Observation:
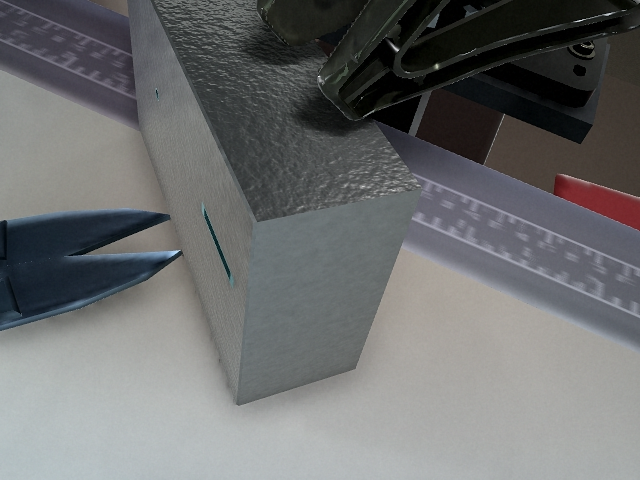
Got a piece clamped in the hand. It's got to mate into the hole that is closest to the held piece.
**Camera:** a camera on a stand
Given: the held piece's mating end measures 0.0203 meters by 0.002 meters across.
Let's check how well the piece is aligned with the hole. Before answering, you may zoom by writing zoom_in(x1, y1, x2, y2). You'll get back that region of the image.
zoom_in(0, 70, 330, 400)
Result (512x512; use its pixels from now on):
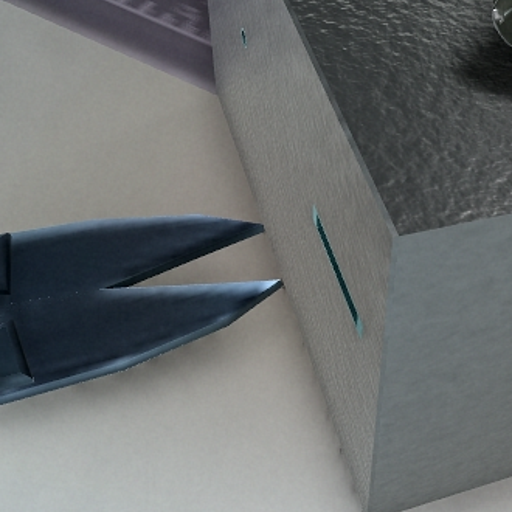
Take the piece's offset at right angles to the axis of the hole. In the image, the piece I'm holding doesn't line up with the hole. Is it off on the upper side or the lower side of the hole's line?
upper
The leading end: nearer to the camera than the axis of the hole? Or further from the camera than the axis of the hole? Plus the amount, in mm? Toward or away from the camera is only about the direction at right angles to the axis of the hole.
9.0 mm nearer
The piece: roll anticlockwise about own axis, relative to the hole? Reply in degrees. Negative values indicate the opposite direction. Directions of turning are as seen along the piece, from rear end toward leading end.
-7
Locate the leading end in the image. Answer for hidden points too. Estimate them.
(272, 255)
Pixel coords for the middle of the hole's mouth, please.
(336, 268)
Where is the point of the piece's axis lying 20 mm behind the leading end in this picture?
(123, 288)
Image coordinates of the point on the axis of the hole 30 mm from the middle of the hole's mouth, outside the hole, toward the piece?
(130, 312)
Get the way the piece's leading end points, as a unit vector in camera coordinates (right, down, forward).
[0.91, -0.23, 0.34]
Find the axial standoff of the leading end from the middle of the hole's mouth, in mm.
10.2
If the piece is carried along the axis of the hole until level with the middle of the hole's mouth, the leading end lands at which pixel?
(343, 241)
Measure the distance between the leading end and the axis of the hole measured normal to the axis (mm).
9.7
